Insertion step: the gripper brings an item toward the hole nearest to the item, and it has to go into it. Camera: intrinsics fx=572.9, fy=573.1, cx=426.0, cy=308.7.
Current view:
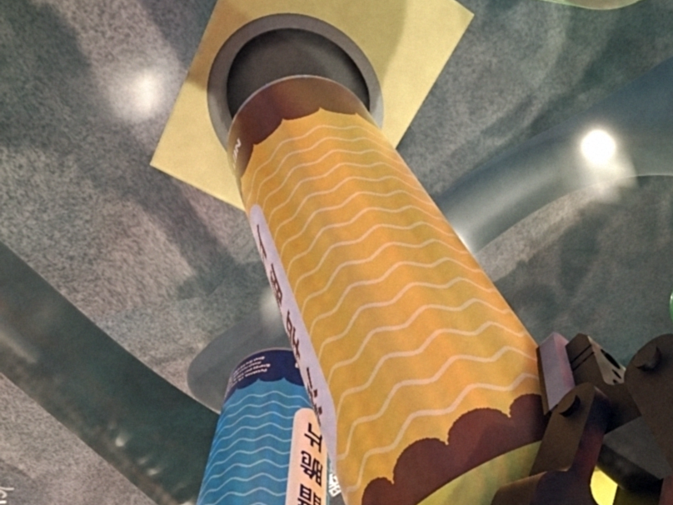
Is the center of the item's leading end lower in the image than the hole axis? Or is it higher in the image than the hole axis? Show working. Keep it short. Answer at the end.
Leading end at (303, 147), hole at (297, 109)
Gap along the axis ≈ 20.7 mm
Pushed straight in, it lands at (305, 135)
Its miss has a component of 26.6 px toward the bottom of the picture
Scale that way ≈ 2.12 px/mm
Offset = 26.6 / 2.12 = 12.5 mm
Final answer: Lower
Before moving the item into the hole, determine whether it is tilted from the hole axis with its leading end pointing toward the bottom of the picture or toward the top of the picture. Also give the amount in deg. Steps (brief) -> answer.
Leading end at (303, 147)
50 mm back along its center line: (334, 207)
If it were straight, that would be at (296, 182)
The difference has a component of 29.8 px toward the bottom of the picture
At about 2.44 px/mm, that's 29.8 / 2.44 = 12.2 mm
Its back end leans asin(12.2 / 50) = 14° that way, so its leading end points toward the top of the picture
Final answer: 14° up
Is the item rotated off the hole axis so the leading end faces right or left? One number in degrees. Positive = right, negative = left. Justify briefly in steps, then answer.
Leading end at (303, 147)
50 mm back along its center line: (334, 207)
If it were straight, that would be at (296, 182)
The difference has a component of 34.9 px right
At about 2.56 px/mm, that's 34.9 / 2.56 = 13.6 mm
Its back end leans asin(13.6 / 50) = 16° that way, so its leading end points left
Final answer: -16
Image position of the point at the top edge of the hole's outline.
(288, 27)
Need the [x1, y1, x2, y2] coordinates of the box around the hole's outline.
[220, 28, 371, 180]
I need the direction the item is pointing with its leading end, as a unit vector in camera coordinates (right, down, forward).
[-0.39, -0.67, 0.63]
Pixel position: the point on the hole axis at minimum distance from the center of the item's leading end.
(294, 119)
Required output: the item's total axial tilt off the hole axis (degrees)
21
